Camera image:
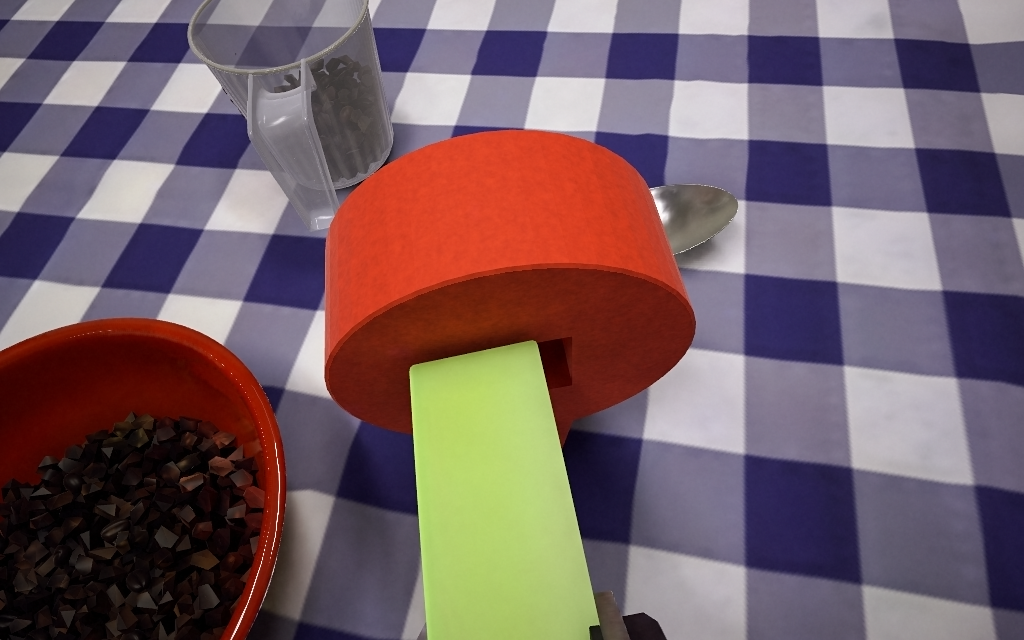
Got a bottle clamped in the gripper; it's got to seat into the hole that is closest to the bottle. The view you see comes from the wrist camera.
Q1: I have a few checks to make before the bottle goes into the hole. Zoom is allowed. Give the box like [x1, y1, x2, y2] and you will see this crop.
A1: [230, 200, 670, 640]
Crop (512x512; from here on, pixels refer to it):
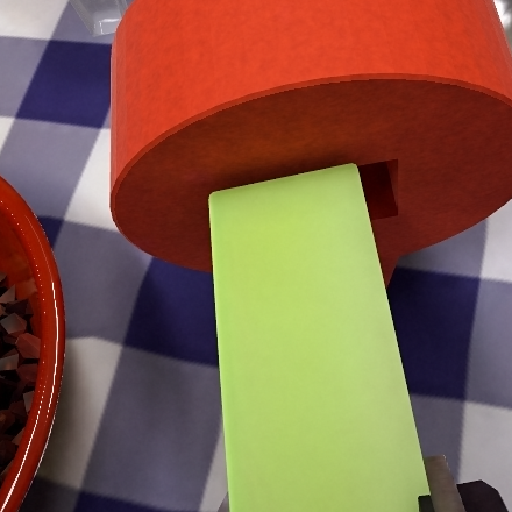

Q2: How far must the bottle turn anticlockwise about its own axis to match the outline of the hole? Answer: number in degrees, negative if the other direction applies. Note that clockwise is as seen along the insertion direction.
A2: 0

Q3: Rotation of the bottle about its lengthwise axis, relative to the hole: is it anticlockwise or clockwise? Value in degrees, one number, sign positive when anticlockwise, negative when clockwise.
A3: 0

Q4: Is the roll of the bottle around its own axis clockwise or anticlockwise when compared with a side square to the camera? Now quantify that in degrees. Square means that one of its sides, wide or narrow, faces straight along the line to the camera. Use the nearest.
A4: Anticlockwise, 5°

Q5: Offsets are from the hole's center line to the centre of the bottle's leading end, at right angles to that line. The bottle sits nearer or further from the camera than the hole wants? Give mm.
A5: Nearer, 6.9 mm.

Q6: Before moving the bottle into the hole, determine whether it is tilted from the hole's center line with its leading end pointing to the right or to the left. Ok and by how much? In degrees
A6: Left, 1°

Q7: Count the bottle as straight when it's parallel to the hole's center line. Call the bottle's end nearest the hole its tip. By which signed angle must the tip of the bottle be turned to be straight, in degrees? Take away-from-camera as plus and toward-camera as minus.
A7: -5°

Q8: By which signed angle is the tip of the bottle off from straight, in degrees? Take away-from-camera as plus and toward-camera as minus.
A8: +5°

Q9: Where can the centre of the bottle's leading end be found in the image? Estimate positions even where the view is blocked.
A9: (293, 206)

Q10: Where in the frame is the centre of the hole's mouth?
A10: (331, 201)

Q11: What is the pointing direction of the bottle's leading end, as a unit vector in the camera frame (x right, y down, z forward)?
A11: [-0.16, -0.80, 0.58]

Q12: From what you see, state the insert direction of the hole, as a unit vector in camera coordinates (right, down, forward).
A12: [-0.15, -0.85, 0.50]

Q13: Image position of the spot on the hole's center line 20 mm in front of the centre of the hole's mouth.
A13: (344, 280)

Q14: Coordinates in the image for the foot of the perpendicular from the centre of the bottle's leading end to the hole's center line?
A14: (333, 213)

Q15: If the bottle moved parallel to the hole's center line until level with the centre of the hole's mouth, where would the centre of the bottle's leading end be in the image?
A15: (291, 194)
